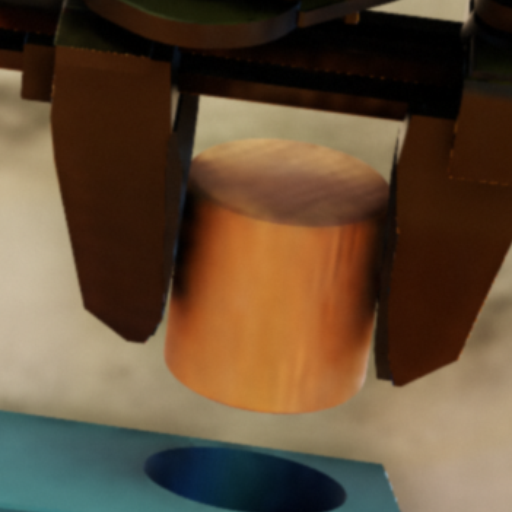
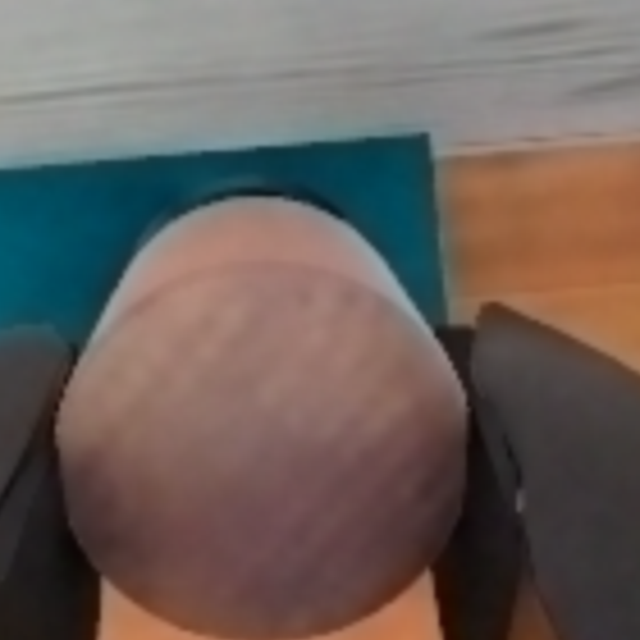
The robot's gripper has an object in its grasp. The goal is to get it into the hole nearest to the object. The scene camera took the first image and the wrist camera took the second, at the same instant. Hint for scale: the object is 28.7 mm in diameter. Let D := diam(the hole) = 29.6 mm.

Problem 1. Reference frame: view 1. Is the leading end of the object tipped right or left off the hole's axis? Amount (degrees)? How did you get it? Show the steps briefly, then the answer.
Leading end at [264, 366]
20 mm back along its center line: [281, 239]
If it were straight, that would be at [285, 230]
The difference has a component of 2.9 px left
At about 7.2 px/mm, that's 2.9 / 7.2 = 0.4 mm
Its back end leans asin(0.4 / 20) = 1° that way, so its leading end points right
So: right, 1 degree
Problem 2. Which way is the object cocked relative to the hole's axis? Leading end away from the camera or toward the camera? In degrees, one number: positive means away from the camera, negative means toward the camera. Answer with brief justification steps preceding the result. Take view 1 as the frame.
If it were straight, the object would be seen about 75° from end-on
It's seen about 63° from end-on
Its back end leans 75 - 63 = 12° toward the camera, so its leading end points away from the camera
So: 12
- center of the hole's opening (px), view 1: [245, 480]
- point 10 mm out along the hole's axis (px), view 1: [255, 414]
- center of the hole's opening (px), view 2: [252, 310]
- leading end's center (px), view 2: [258, 349]
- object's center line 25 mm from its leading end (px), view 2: [263, 449]
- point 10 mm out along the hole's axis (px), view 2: [254, 314]
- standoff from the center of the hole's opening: 18.0 mm
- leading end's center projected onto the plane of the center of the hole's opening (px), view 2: [253, 335]
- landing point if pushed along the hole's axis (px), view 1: [244, 486]
